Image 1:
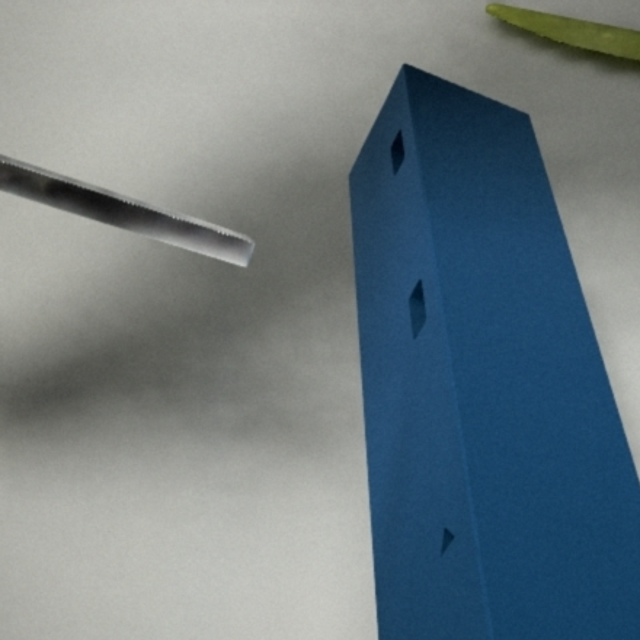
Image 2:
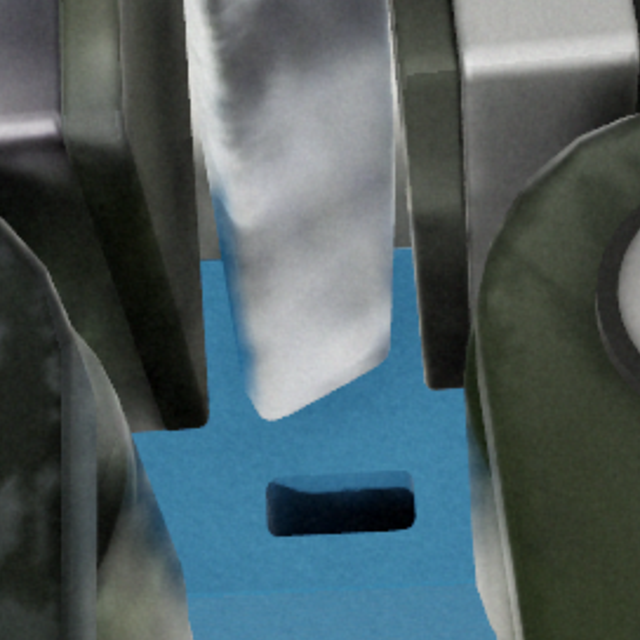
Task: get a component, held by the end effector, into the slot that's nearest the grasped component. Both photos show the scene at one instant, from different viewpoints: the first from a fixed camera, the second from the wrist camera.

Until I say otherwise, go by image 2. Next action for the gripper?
Twist the component 27.1° clockwise, as seen from its rear end. Then slide it straight in.
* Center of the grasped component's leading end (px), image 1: [249, 252]
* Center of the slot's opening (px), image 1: [417, 309]
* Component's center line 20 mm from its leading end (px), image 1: [116, 208]
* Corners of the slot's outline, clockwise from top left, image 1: [420, 276], [426, 319], [413, 342], [408, 299]
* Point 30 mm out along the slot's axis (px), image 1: [236, 249]
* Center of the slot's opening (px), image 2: [340, 503]
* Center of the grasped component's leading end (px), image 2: [316, 371]
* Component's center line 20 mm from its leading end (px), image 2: [300, 242]
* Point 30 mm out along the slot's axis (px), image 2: [316, 355]
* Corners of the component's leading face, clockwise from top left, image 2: [238, 383], [366, 314], [394, 359], [266, 429]
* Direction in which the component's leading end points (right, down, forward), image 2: [0.07, 0.54, 0.84]
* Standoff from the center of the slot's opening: 28.1 mm
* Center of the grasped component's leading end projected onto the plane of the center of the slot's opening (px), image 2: [339, 508]
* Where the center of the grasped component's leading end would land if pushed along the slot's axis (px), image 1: [418, 307]
